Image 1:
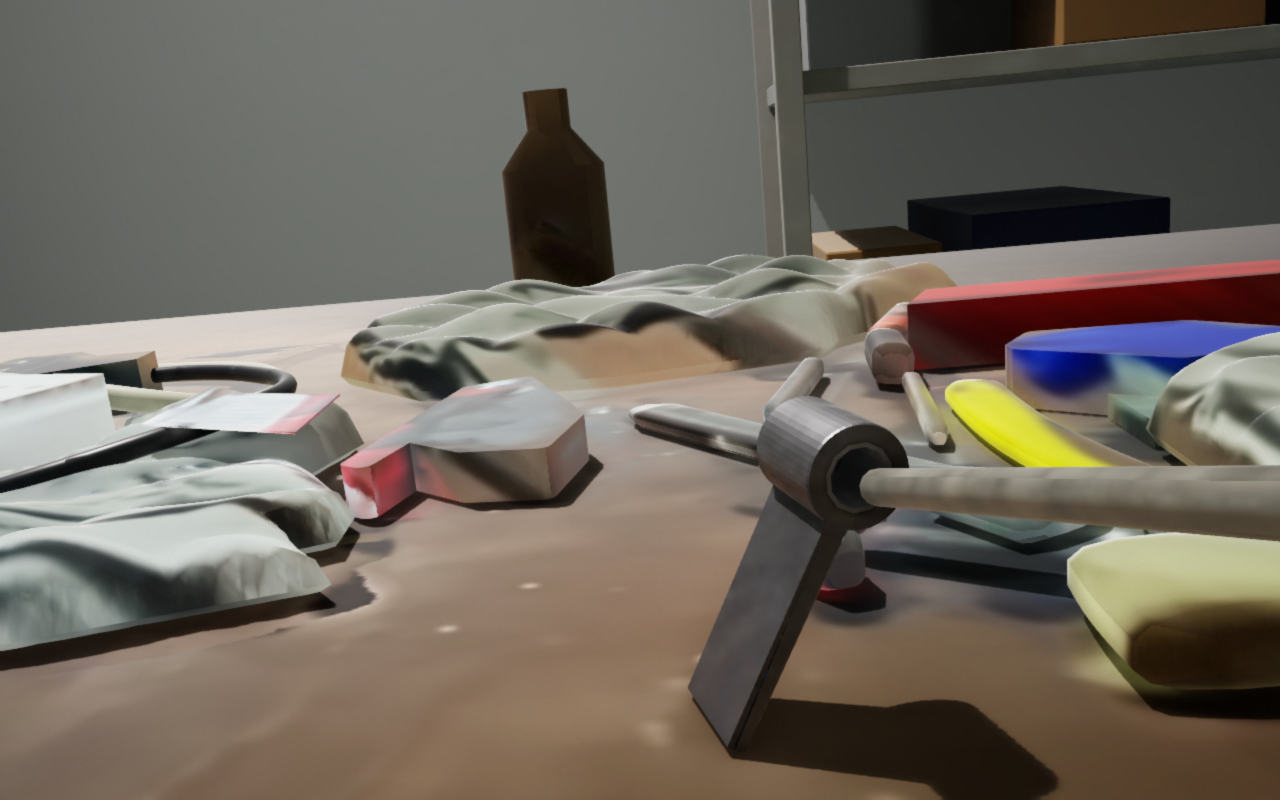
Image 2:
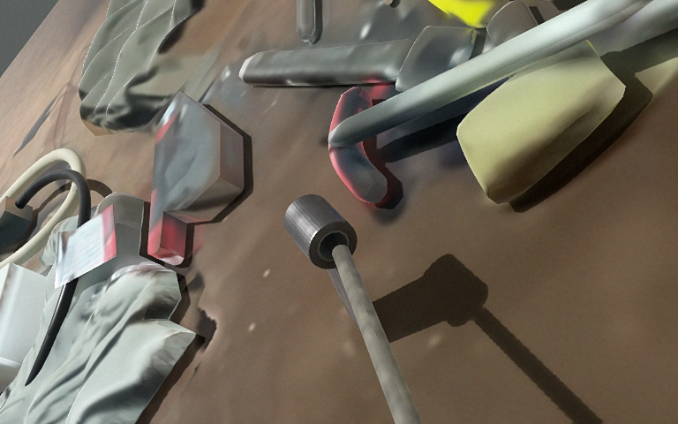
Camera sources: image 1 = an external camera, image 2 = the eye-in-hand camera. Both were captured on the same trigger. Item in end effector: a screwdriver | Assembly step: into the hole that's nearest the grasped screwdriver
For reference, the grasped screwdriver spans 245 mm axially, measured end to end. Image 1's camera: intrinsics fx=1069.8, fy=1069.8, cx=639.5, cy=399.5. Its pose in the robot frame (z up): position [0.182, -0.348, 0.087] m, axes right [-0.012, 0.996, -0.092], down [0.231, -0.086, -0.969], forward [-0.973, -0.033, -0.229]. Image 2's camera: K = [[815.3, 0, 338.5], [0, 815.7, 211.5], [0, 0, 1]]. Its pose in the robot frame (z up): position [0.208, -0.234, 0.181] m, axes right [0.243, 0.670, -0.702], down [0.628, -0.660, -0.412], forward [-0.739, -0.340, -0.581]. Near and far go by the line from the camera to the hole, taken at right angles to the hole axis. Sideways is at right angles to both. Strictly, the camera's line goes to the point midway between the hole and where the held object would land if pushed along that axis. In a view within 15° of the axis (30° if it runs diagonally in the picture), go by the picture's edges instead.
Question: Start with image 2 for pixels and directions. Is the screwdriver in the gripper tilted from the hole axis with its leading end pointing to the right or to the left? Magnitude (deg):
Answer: Right, 9°

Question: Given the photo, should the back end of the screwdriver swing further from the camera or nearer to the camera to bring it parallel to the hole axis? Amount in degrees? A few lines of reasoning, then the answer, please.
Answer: Leading end at (340, 252)
50 mm back along its center line: (375, 339)
If it were straight, that would be at (428, 349)
The difference has a component of 36.7 px nearer to the camera
At about 2.98 px/mm, that's 36.7 / 2.98 = 12.3 mm
Its back end leans asin(12.3 / 50) = 14° that way, so its leading end points further from the camera
So: Further, 14°
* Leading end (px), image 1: (877, 487)
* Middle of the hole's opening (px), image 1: (859, 477)
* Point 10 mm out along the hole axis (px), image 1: (894, 498)
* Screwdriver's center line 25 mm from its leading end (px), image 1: (957, 490)
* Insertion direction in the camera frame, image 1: [-0.26, -0.20, 0.94]
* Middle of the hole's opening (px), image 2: (333, 245)
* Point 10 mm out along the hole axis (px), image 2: (347, 262)
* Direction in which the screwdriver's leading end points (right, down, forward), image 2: [-0.16, -0.36, 0.92]
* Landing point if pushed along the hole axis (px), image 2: (334, 245)
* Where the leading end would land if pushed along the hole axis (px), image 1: (861, 478)

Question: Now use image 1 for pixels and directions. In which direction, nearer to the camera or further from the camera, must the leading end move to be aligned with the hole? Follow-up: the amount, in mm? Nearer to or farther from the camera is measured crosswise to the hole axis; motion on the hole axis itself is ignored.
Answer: Nearer, 0.3 mm
